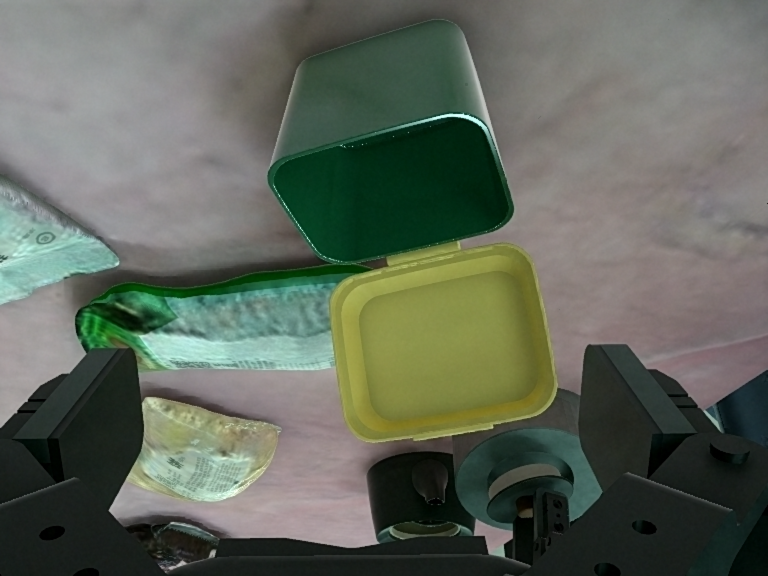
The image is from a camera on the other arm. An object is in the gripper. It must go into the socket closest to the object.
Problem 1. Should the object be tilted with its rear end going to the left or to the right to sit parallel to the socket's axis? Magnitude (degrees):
left, 10 deg
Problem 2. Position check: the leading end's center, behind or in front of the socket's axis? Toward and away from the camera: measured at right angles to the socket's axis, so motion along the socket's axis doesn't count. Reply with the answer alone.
in front
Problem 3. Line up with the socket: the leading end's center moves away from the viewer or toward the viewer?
away
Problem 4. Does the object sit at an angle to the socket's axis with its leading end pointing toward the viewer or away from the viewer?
toward
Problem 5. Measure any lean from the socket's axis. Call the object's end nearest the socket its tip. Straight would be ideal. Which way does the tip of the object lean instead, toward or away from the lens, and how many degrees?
Toward the lens, 16°
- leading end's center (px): (523, 483)
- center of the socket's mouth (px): (530, 482)
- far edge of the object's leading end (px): (525, 499)
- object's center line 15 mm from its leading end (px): (531, 503)
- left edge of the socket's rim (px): (487, 488)
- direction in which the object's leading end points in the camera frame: [-0.20, -0.71, 0.67]
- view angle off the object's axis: 64 deg
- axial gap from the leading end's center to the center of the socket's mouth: 15.2 mm
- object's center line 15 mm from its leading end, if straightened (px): (526, 500)
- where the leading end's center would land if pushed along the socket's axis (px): (521, 466)
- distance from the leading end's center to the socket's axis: 17.6 mm
